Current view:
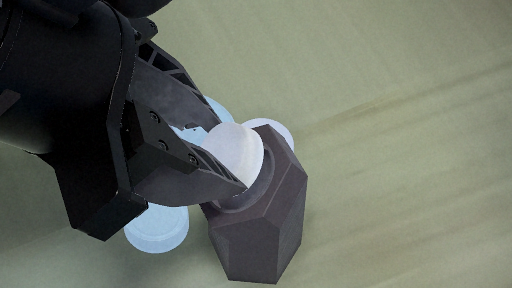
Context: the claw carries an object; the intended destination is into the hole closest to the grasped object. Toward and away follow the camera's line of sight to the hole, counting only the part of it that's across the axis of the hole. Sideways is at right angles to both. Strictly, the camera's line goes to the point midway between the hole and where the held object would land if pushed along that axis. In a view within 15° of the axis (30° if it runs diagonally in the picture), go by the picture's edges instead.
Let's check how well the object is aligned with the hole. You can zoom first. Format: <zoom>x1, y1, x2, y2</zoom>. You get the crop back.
<zoom>170, 90, 310, 230</zoom>
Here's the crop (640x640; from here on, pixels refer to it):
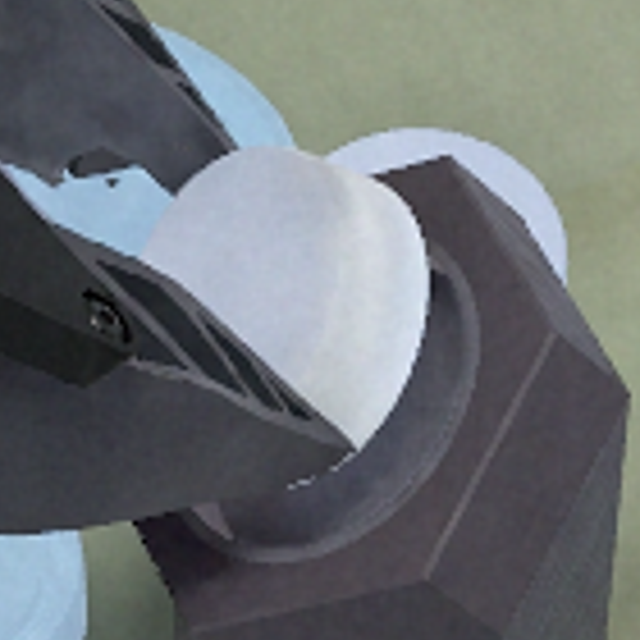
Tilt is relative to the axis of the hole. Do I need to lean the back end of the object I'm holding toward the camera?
Yes.
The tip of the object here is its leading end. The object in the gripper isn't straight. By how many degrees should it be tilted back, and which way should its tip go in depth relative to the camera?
6°, tip away from the camera
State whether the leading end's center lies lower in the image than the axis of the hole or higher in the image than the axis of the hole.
higher
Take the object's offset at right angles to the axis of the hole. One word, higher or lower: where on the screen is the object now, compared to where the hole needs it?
higher
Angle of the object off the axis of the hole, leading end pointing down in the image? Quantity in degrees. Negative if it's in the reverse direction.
-13
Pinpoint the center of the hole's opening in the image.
[317, 389]
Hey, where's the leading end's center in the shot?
[315, 331]
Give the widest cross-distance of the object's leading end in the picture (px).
325
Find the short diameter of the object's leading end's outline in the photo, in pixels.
206
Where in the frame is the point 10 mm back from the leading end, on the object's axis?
[242, 302]
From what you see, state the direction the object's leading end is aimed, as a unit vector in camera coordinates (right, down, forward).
[0.71, 0.29, 0.64]
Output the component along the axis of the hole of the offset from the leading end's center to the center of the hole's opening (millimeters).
5.0
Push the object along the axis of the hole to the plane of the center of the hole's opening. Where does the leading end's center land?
[342, 353]
